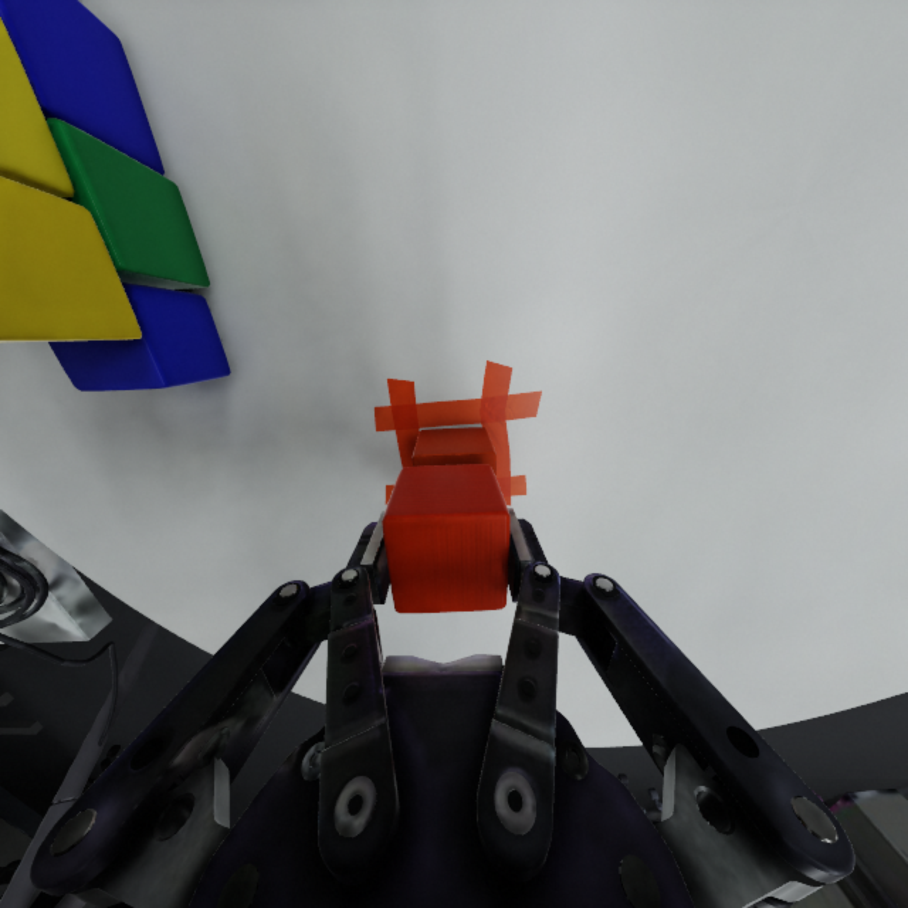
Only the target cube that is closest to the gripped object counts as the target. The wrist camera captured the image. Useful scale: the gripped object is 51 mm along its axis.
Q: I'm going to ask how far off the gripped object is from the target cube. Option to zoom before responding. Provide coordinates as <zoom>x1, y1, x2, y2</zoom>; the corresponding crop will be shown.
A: <zoom>340, 400, 560, 620</zoom>
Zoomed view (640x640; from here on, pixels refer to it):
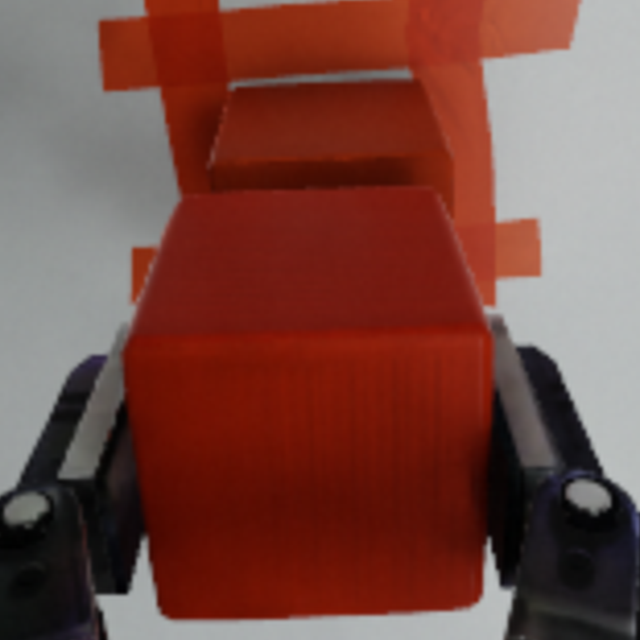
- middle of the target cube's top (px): (335, 267)
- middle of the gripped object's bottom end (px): (313, 304)
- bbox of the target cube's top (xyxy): [205, 153, 455, 369]
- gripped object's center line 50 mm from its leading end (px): (309, 489)
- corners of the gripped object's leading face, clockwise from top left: (175, 190), (441, 182), (437, 406), (198, 414)
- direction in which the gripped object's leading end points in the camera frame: [-0.01, -0.35, 0.94]
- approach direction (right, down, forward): [-0.01, -0.39, 0.92]
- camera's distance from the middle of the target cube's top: 17.0 cm
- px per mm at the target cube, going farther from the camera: 4.2
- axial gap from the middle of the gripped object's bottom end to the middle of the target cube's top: 9.9 mm
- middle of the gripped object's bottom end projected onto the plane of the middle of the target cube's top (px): (313, 277)
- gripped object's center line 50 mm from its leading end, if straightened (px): (309, 504)

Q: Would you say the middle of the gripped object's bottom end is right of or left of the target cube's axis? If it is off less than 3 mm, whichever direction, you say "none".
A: left

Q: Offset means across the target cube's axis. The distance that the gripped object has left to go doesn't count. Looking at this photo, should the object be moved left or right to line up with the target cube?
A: It should be moved right.

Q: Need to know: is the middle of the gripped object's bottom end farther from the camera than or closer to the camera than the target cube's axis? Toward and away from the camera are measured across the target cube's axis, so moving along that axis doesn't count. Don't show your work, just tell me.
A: farther

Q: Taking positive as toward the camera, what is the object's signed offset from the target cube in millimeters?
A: -2.4 mm

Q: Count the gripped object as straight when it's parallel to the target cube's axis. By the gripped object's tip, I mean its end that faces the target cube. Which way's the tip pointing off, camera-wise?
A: Away from the camera.

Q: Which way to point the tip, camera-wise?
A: Toward the camera.

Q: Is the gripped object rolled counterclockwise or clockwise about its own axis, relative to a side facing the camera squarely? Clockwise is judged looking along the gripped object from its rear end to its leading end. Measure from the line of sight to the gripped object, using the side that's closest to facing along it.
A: counterclockwise
